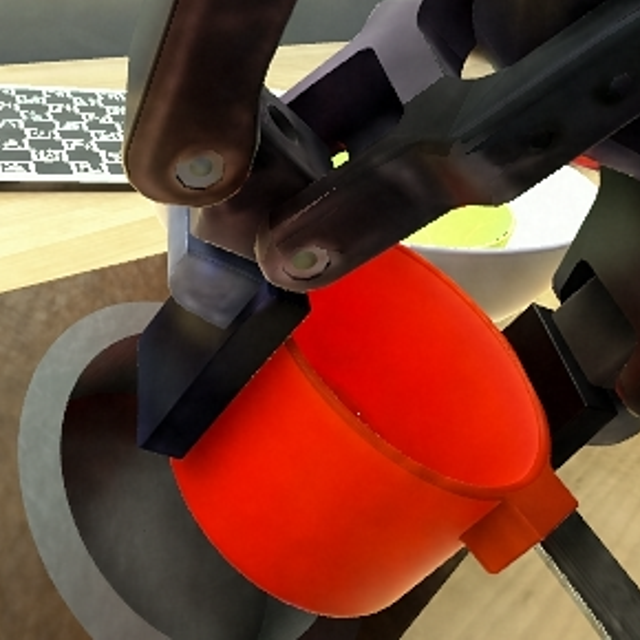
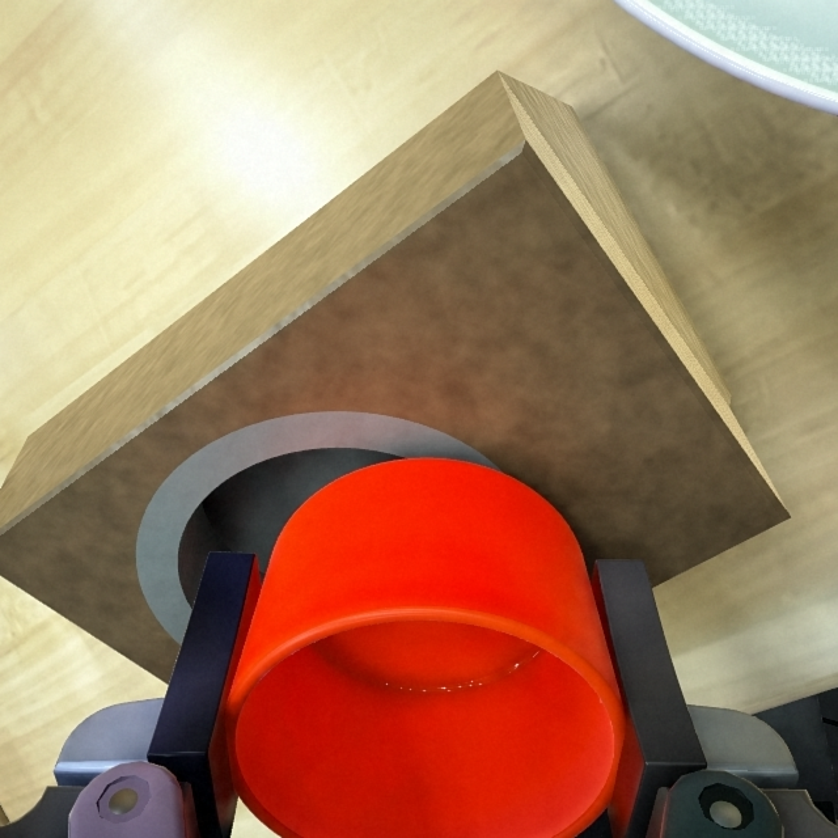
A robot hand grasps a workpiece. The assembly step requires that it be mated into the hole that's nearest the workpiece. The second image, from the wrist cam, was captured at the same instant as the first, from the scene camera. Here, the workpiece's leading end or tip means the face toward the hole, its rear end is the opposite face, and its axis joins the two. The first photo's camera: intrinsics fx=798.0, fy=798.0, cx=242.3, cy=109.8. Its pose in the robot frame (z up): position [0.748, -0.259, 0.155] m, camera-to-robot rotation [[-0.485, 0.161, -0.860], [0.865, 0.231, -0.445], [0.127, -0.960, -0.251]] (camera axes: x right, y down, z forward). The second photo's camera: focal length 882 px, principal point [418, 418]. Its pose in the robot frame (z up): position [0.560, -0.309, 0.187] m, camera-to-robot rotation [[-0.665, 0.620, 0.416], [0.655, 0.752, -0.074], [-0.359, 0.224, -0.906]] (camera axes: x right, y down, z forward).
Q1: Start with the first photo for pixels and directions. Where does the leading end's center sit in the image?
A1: [289, 468]
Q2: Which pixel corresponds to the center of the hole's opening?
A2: [209, 471]
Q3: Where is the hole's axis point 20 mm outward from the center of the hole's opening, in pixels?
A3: [279, 407]
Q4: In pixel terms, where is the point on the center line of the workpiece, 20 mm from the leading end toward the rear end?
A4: [353, 397]
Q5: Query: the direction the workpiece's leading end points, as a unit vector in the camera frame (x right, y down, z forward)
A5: [-0.50, 0.76, 0.41]
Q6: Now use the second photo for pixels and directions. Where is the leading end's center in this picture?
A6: [426, 578]
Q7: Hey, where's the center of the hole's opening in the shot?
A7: [341, 574]
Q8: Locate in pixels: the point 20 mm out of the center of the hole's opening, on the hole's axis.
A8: [336, 672]
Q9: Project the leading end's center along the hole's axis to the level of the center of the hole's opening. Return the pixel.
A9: [425, 562]
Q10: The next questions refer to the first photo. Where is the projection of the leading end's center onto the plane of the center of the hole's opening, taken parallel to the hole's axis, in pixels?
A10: [277, 478]
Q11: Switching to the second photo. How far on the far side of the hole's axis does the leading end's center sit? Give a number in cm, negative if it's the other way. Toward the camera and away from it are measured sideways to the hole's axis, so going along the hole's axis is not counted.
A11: -0.3
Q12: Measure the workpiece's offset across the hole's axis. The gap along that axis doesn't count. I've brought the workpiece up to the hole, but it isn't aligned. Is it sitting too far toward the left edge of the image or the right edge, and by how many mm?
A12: The right edge, 14 mm
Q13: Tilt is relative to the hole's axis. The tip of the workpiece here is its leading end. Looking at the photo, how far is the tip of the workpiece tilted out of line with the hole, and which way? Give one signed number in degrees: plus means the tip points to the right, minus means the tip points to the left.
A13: 3.5°
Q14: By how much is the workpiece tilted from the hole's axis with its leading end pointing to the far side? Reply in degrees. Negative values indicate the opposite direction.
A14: 4.2
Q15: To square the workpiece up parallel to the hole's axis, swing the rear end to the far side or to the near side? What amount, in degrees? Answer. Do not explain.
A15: Far side, 4.2°
